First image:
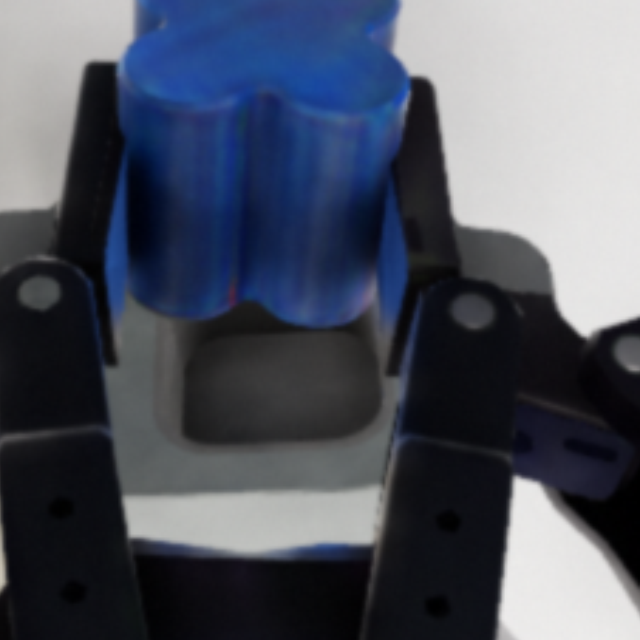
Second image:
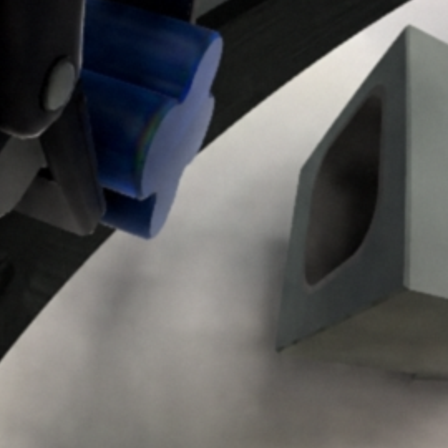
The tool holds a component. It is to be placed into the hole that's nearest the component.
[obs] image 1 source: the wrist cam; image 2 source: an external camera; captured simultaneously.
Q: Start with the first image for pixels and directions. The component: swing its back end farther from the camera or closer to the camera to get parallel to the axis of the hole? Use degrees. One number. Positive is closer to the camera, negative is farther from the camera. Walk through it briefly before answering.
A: Leading end at (250, 240)
30 mm back along its center line: (260, 83)
If it were straight, that would be at (229, 99)
The difference has a component of 13.5 px farther from the camera
At about 5.26 px/mm, that's 13.5 / 5.26 = 2.6 mm
Its back end leans asin(2.6 / 30) = 5° that way, so its leading end points closer to the camera
Answer: +5
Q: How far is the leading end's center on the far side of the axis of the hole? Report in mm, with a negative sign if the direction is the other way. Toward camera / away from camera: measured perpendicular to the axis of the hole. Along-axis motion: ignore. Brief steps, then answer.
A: The first image: leading end at (250, 240), hole at (271, 353)
The second image: leading end at (183, 139), hole at (339, 190)
Let g be the gap along the axis, d the offset away from the first image's camera, and s the offset to the right in the first image
s ≈ -0.4 mm
In the first image it looks 17.2 mm out along the axis: 0.55 g + 0.83 d = 17.2
In the second image it looks 32.0 mm out along the axis: 0.95 g + 0.23 d + 0.2 s = 32.0
Solving: g = 34.2 mm, d = -2.0 mm
Answer: -2.0
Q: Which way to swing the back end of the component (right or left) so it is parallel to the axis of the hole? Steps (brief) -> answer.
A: Leading end at (250, 240)
30 mm back along its center line: (260, 83)
If it were straight, that would be at (229, 99)
The difference has a component of 33.4 px right
At about 7.49 px/mm, that's 33.4 / 7.49 = 4.5 mm
Its back end leans asin(4.5 / 30) = 9° that way, so its leading end points left
Answer: left
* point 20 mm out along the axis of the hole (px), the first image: (260, 285)
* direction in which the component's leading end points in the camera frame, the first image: [-0.12, 0.78, 0.61]
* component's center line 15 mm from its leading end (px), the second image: (117, 117)
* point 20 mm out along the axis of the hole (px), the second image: (250, 163)
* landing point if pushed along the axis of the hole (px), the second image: (343, 186)
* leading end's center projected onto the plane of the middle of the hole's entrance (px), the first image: (271, 363)
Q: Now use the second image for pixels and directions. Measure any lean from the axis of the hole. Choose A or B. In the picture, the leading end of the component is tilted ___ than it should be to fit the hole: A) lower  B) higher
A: A
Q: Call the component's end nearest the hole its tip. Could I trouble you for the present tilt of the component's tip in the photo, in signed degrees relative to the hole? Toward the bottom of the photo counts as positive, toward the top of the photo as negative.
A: +3°
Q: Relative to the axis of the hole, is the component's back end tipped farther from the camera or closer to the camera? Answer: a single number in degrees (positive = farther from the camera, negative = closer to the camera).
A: +9
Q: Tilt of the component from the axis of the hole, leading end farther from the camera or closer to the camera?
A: closer
